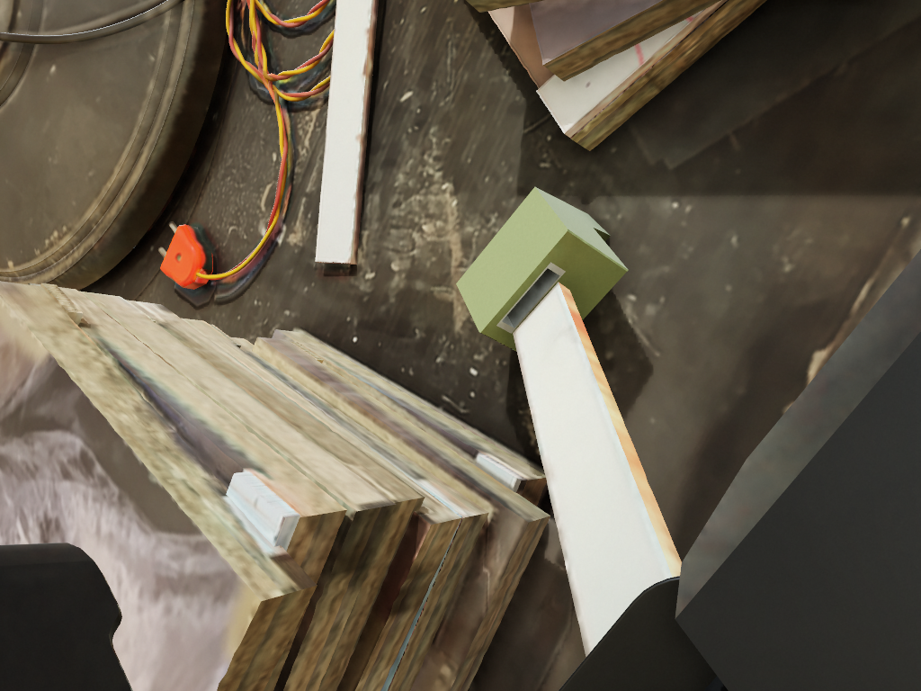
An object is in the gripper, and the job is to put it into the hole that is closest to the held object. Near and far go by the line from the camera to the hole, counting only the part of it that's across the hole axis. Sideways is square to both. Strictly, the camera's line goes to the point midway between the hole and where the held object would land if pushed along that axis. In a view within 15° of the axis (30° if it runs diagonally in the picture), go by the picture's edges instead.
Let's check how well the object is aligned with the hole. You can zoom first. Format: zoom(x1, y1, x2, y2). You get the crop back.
zoom(400, 210, 740, 550)
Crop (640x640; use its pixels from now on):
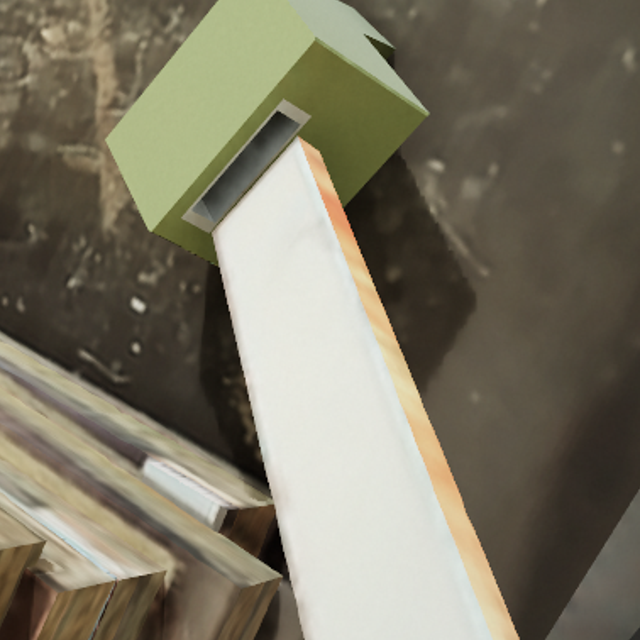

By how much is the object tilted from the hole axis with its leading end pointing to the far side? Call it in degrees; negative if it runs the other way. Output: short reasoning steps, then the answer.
If it were straight, the object would be seen about 41° from end-on
It's seen about 28° from end-on
Its back end leans 41 - 28 = 13° to the near side, so its leading end points to the far side
So: 13

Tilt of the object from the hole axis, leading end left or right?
right
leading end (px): (264, 192)
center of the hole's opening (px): (245, 167)
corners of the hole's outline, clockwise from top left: (277, 110), (300, 124), (214, 223), (190, 210)
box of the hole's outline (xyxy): [190, 110, 300, 223]
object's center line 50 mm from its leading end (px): (304, 318)
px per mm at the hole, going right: 4.7
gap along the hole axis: 9.9 mm
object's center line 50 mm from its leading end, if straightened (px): (358, 346)
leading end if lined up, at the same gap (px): (261, 193)
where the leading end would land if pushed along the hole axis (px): (249, 166)
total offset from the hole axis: 0.8 mm
